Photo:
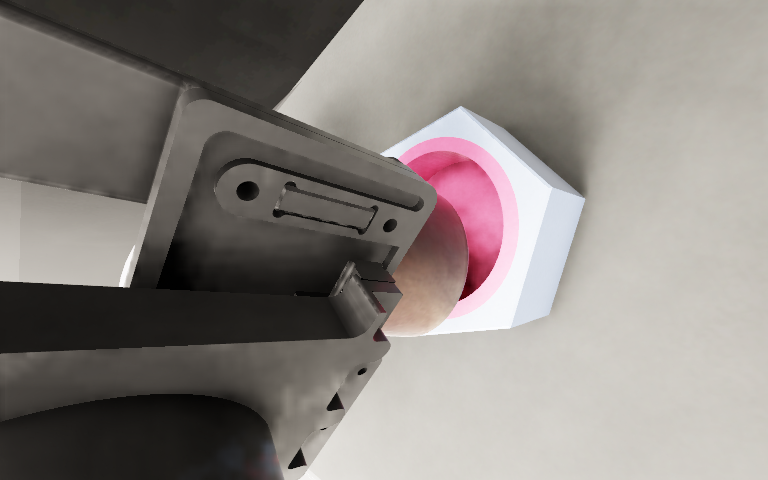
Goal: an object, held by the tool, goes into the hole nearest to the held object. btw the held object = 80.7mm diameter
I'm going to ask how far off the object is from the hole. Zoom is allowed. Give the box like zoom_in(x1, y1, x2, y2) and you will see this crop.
zoom_in(280, 90, 660, 470)
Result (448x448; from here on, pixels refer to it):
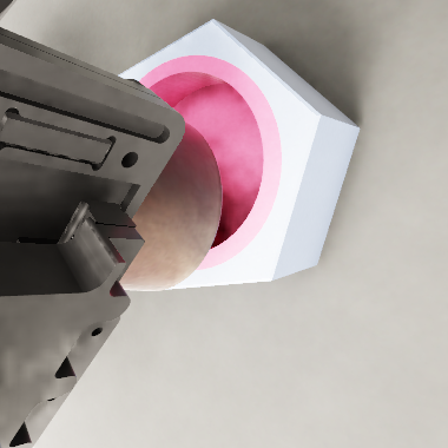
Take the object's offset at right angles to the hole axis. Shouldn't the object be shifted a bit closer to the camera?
Yes
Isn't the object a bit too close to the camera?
No
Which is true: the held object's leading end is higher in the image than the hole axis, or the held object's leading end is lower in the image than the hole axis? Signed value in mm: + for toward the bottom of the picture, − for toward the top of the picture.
+19
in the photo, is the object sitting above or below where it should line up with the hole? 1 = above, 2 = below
2
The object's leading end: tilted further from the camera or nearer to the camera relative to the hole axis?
Nearer
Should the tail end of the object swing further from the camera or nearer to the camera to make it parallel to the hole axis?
Nearer
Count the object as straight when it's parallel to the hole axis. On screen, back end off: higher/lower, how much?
Higher, 7.9°
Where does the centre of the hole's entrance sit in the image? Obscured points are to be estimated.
[178, 162]
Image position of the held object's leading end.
[152, 202]
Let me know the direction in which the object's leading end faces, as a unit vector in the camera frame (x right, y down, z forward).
[0.76, 0.16, 0.63]
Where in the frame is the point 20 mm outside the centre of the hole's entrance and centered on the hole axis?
[150, 160]
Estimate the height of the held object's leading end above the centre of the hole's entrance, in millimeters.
9 mm
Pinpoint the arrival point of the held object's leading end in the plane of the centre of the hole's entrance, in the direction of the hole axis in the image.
[164, 202]
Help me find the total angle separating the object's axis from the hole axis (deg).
9.6°
